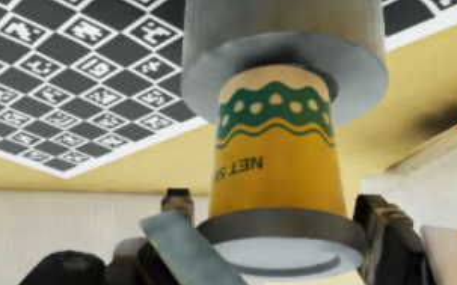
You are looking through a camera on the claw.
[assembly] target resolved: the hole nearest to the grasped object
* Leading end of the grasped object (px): [272, 96]
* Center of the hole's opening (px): [281, 94]
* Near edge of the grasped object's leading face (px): [272, 64]
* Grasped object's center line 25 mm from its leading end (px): [274, 164]
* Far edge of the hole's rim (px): [281, 119]
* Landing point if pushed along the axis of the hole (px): [272, 80]
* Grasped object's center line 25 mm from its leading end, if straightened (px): [273, 166]
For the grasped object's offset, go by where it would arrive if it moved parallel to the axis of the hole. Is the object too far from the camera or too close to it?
Too close to the camera, by 10 mm.
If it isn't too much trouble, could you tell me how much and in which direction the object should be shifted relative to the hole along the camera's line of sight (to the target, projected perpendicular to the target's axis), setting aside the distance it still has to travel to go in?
10 mm away from the camera
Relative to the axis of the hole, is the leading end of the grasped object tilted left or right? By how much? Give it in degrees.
1 deg left
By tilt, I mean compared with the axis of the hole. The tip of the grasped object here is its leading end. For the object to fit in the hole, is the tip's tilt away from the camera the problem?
Yes
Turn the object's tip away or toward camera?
toward
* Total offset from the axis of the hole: 10 mm
